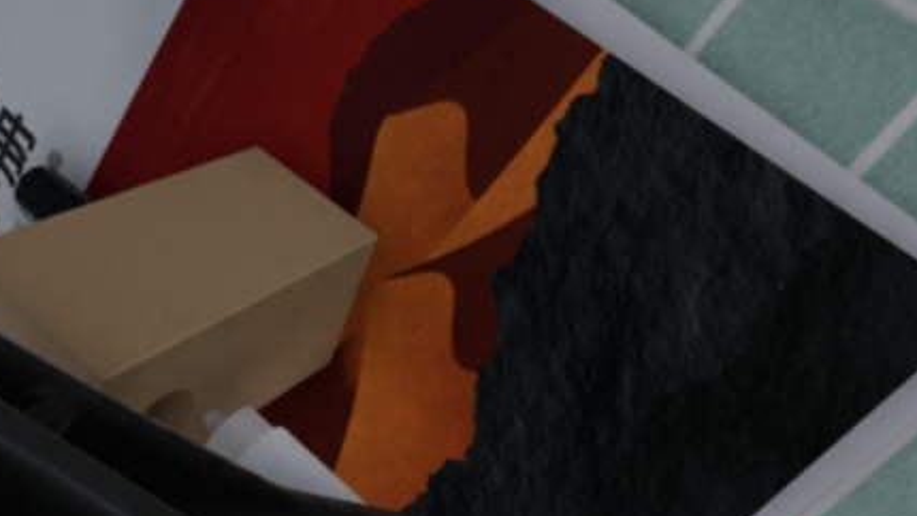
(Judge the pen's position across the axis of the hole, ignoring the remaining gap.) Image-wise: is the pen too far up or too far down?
Too far up
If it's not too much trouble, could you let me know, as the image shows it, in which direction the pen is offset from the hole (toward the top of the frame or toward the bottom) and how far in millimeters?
Toward the top of the frame, 8 mm
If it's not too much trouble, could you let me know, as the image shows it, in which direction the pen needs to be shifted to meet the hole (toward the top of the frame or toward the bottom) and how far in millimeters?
Toward the bottom of the frame, 8 mm
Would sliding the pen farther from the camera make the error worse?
Yes
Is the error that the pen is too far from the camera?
Yes
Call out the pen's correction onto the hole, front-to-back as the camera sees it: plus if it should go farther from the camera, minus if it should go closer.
-4 mm
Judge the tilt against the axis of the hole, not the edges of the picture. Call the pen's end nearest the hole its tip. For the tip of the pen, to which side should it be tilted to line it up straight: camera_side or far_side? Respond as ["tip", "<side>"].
["tip", "far_side"]
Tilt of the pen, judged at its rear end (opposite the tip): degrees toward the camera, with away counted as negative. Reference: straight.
-4°
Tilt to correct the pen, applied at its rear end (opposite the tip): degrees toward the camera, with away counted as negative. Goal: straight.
4°
